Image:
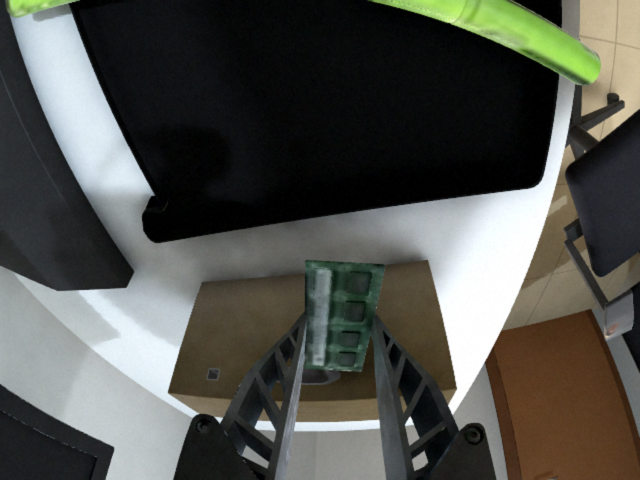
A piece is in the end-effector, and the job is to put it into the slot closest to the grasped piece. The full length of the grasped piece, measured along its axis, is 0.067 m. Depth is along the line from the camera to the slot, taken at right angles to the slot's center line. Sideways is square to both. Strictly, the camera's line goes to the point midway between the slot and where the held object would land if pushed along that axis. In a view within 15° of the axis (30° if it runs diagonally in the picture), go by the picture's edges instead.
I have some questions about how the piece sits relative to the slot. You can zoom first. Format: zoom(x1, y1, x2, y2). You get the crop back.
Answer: zoom(210, 200, 420, 410)
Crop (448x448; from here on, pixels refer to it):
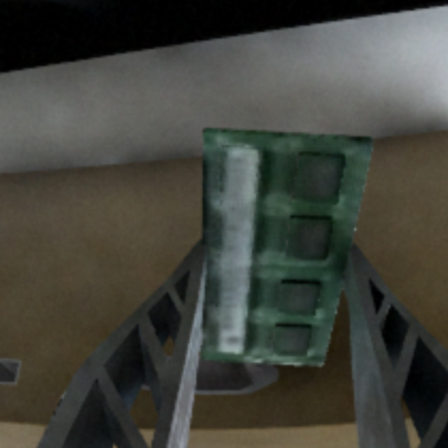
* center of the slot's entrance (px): (197, 374)
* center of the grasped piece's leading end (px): (262, 362)
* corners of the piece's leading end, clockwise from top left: (201, 356), (322, 362), (322, 366), (200, 360)
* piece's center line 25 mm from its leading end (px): (270, 296)
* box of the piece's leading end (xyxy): [200, 356, 322, 366]
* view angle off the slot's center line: 26°
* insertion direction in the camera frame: [0.19, 0.72, 0.67]
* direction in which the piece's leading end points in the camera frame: [-0.04, 0.84, 0.54]
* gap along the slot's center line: 14 mm
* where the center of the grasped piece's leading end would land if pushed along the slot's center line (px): (271, 384)
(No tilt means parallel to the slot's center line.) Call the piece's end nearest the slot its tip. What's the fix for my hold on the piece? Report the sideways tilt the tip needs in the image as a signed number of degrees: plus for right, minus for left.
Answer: 16°
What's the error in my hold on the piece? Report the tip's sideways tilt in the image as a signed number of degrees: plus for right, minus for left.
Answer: -16°
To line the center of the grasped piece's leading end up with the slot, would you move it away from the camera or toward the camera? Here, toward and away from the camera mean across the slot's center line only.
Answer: away
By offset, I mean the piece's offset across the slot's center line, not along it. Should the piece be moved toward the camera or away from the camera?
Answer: away from the camera
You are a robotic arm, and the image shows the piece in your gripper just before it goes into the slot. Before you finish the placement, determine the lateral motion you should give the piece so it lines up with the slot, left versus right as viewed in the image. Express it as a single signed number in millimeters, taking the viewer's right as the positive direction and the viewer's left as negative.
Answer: -15 mm
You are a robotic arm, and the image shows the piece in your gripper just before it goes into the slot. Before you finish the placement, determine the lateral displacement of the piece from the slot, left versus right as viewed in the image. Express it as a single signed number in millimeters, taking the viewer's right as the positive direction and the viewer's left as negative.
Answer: +15 mm
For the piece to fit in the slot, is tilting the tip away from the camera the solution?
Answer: Yes
